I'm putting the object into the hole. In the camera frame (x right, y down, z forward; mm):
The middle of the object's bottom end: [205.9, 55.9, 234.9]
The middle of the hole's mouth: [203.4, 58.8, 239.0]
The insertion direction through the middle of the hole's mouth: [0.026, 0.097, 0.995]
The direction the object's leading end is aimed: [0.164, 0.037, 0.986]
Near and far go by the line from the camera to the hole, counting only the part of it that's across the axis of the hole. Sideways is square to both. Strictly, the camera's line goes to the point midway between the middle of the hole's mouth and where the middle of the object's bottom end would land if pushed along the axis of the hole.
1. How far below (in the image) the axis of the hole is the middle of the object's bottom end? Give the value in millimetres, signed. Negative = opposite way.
-2.9

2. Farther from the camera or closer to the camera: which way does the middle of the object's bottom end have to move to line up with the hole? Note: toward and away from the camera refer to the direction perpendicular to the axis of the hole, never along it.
closer

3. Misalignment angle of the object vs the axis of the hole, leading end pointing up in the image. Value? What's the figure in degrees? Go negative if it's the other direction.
+5

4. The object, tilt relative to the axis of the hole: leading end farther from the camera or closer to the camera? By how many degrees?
7° farther
